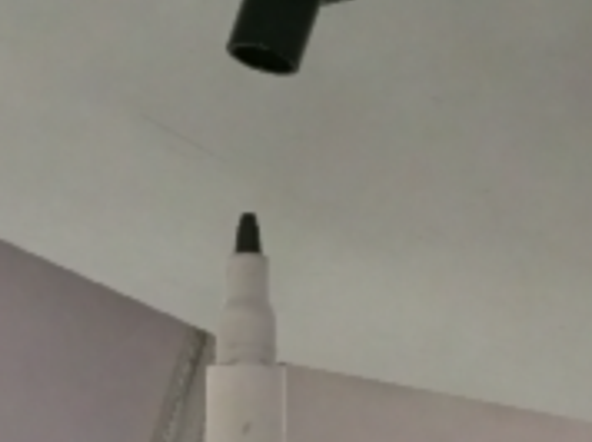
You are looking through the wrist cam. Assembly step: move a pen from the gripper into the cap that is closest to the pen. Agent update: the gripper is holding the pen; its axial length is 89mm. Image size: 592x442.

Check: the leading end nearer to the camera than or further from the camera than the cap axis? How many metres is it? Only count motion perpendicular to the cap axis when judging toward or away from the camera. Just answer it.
0.002 m further
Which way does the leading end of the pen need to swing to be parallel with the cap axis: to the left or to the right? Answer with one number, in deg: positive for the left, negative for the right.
-16
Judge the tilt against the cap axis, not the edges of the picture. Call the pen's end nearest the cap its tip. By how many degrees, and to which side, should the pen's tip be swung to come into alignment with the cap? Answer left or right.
16 degrees, right
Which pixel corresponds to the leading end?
(248, 213)
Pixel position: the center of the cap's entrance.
(262, 59)
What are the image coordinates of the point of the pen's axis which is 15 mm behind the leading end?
(246, 340)
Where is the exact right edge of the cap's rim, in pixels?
(292, 69)
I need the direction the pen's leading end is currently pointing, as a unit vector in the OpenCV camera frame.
[0.01, -1.00, 0.08]
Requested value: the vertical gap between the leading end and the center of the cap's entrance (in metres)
0.018
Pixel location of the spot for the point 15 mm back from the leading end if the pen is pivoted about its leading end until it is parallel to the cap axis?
(210, 334)
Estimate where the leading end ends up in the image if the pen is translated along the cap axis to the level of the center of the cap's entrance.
(292, 74)
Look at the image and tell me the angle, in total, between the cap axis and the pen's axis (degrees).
16
